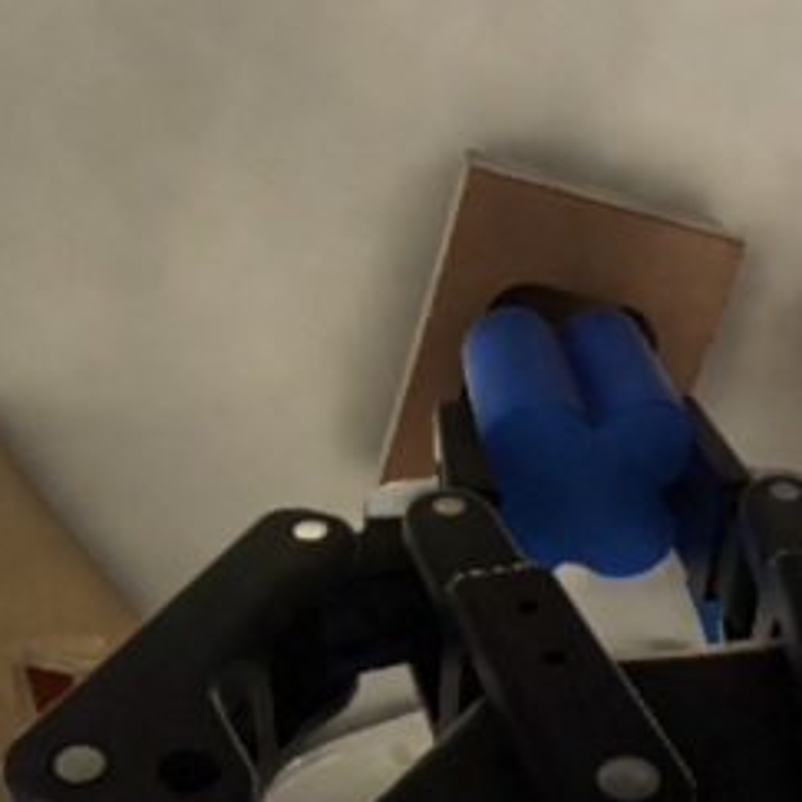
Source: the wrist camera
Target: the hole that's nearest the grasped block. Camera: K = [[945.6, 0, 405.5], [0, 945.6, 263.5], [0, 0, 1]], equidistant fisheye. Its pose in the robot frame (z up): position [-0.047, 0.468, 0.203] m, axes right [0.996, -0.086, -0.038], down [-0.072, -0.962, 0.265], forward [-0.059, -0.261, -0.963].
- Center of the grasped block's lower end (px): (549,389)
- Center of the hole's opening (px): (557,379)
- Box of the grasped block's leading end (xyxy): [455, 304, 647, 465]
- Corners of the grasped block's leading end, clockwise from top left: (464,304), (647,306), (625,463), (455,465)
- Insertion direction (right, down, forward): [0.04, -0.27, 0.96]
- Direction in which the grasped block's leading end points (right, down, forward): [-0.02, -0.35, 0.94]
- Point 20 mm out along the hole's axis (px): (569,419)
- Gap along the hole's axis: 4.5 mm
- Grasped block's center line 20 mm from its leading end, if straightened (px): (560,431)
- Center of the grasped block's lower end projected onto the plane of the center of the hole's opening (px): (547,380)
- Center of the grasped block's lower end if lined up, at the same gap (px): (560,387)
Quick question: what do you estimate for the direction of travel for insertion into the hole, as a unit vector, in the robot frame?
[0.00, 0.00, -1.00]
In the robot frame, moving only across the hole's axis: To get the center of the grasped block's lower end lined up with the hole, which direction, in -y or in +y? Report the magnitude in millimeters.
0.1 mm +y
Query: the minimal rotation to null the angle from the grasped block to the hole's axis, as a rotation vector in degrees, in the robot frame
[-5, -3, 0]
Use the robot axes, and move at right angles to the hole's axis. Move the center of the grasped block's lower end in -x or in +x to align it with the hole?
+x
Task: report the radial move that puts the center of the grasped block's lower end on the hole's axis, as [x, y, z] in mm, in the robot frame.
[2.2, 0.1, 0.0]
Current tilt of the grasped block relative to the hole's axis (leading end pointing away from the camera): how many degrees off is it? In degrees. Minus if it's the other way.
-6
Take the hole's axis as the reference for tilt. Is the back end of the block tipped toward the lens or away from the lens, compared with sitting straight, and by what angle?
Away from the lens, 6°
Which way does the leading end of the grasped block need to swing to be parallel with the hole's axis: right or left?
Right
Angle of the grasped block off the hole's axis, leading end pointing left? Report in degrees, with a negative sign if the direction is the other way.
+2
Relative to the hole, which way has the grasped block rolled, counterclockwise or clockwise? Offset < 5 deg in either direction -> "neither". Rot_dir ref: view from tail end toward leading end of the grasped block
Counterclockwise
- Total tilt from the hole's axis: 6 deg
